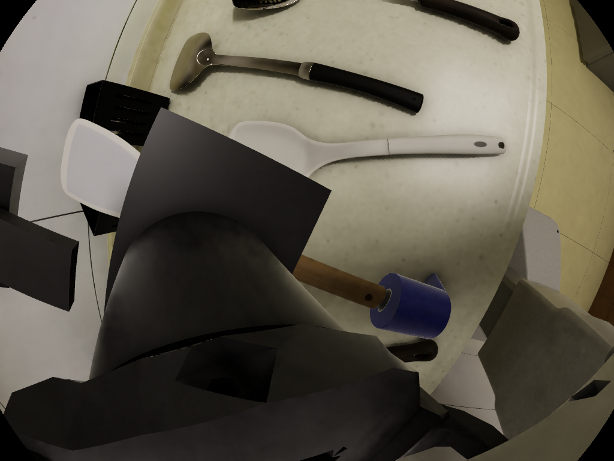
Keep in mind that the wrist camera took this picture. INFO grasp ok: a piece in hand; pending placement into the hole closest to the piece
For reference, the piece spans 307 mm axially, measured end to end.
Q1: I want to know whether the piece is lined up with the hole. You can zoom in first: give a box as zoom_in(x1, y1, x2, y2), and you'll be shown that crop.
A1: zoom_in(280, 220, 440, 380)
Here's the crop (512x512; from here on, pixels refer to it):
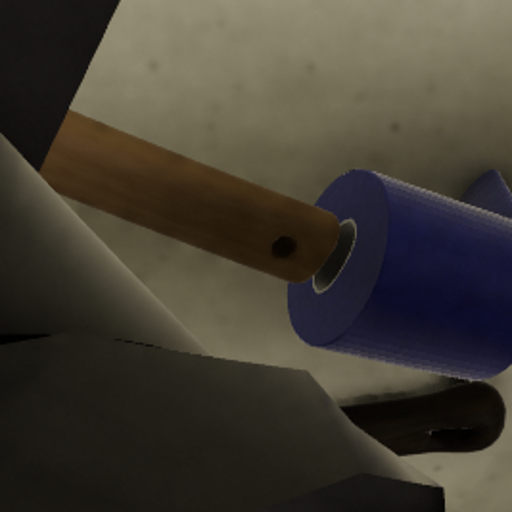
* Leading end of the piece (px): (325, 253)
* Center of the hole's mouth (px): (333, 256)
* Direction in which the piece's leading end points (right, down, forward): [0.90, 0.40, 0.19]
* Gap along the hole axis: 13.2 mm
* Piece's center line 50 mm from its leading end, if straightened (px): (144, 196)
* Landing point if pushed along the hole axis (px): (367, 265)
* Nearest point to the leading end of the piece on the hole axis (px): (294, 244)

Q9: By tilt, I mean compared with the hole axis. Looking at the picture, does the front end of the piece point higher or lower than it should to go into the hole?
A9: lower

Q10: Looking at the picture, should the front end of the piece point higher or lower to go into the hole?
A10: higher

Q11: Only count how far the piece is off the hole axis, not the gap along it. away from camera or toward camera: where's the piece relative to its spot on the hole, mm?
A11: toward camera, 18.6 mm

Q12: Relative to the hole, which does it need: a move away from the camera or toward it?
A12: away

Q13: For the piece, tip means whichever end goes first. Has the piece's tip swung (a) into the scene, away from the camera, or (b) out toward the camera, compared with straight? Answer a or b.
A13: a

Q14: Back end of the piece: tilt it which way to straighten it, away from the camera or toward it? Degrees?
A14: Away from the camera, 4.5°
